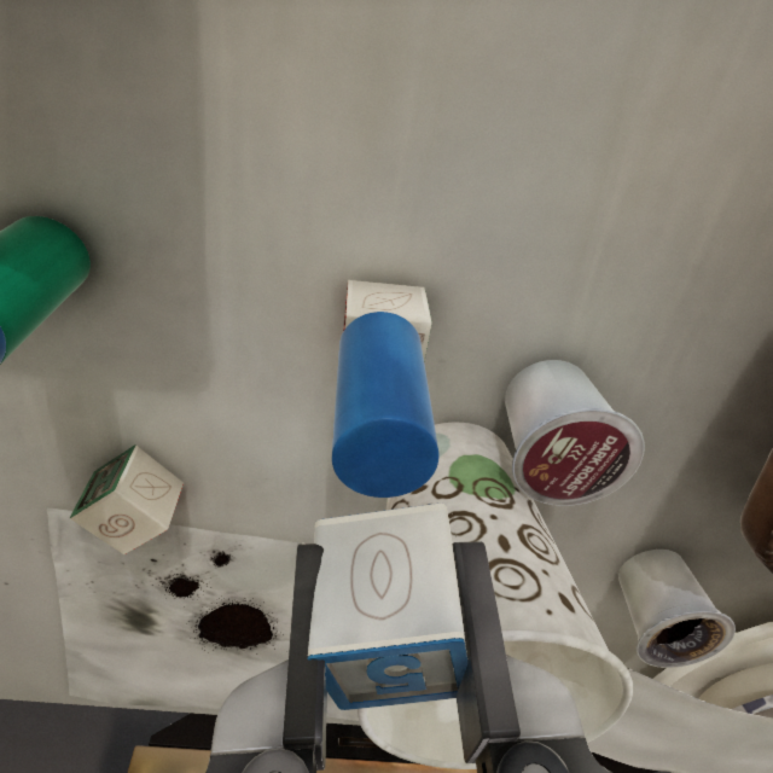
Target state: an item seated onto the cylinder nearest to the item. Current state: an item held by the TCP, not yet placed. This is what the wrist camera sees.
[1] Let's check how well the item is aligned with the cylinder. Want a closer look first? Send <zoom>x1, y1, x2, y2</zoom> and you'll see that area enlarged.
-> <zoom>170, 320, 560, 710</zoom>
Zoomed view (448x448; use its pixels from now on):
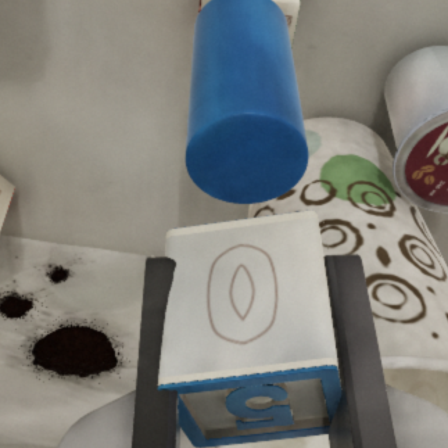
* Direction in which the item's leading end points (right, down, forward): [-0.04, -0.69, 0.72]
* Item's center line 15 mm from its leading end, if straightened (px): (255, 324)
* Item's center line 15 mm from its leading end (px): (255, 331)
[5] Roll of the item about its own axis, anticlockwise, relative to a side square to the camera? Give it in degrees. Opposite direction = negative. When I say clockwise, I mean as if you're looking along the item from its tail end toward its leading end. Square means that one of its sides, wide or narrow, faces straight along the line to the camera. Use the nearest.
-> 8
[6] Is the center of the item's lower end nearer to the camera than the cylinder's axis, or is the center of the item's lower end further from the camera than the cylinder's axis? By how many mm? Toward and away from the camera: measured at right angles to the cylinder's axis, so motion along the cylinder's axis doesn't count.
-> Further, 3 mm
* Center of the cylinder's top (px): (247, 161)
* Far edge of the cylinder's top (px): (249, 205)
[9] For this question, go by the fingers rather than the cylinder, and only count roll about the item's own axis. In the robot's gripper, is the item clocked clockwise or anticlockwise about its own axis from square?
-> Anticlockwise
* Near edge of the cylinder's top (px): (244, 112)
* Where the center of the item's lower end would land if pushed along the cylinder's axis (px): (247, 170)
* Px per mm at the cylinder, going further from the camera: 3.2
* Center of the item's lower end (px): (252, 259)
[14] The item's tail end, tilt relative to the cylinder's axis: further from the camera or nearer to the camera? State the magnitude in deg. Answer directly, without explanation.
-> Further, 9°
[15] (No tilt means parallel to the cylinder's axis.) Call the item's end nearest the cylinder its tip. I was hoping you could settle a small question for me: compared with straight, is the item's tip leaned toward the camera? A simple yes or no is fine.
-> Yes
